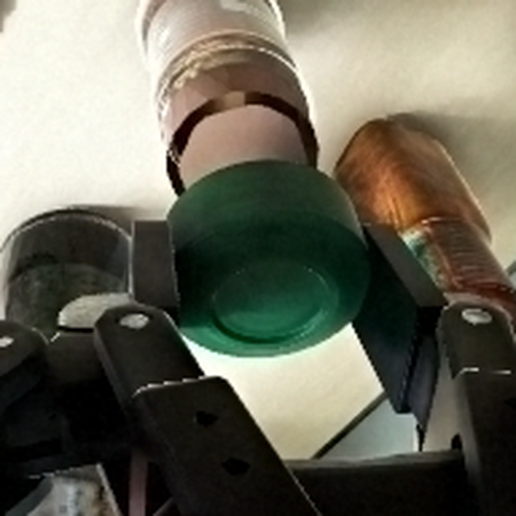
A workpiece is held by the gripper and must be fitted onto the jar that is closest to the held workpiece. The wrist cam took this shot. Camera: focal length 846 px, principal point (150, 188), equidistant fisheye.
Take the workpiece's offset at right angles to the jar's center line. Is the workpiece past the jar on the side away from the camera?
Yes
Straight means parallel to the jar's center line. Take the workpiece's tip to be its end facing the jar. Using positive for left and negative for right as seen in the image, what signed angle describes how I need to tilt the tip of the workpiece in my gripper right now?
3°
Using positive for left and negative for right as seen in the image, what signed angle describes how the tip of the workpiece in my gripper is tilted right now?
-3°
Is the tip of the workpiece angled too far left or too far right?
Too far right
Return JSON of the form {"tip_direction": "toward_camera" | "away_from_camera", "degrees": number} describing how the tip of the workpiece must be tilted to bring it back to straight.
{"tip_direction": "away_from_camera", "degrees": 8}
